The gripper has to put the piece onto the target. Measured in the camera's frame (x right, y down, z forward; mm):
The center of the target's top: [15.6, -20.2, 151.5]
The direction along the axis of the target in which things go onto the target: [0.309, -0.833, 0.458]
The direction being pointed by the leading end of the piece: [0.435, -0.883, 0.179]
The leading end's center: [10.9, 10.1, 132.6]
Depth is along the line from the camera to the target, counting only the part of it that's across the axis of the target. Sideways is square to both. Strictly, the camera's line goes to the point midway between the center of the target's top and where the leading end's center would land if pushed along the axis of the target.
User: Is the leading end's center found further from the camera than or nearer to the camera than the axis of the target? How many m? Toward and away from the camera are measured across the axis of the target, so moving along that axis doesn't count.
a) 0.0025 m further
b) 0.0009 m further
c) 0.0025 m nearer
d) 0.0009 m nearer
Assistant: c

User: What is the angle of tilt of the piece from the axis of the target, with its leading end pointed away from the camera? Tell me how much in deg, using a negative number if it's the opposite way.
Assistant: -16

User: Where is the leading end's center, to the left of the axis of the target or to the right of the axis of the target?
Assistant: right

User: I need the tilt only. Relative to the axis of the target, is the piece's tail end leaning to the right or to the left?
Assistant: left
